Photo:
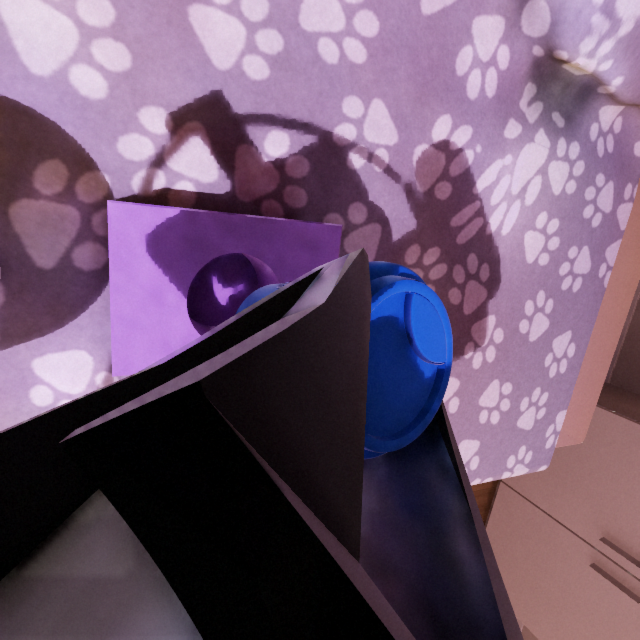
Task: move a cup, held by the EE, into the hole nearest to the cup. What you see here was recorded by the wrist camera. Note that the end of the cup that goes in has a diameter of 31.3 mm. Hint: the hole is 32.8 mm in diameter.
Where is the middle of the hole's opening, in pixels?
(237, 301)
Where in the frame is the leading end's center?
(273, 333)
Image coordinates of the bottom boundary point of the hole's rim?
(239, 346)
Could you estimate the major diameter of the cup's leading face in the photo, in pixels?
100
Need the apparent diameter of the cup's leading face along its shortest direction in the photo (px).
84
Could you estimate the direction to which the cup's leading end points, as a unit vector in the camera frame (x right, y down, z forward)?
[-0.63, -0.11, 0.77]
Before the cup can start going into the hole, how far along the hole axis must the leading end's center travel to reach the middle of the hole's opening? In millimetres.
33 mm
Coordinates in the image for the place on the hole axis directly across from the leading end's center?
(269, 328)
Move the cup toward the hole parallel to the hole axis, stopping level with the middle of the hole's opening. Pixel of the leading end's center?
(240, 306)
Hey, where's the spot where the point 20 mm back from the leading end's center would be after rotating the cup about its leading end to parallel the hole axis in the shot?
(304, 358)
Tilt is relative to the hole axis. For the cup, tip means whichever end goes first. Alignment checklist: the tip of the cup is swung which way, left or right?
left
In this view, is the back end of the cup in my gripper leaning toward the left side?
No
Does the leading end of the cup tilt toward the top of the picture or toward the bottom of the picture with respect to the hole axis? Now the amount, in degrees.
7° down
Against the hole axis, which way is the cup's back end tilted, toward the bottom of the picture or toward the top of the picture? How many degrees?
7° up
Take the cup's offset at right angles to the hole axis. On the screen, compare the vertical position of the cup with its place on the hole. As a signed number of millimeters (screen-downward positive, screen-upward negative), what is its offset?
+2 mm
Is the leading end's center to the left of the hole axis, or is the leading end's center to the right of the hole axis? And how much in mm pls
1 mm right
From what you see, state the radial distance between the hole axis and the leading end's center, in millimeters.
2
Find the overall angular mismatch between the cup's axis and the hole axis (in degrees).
14
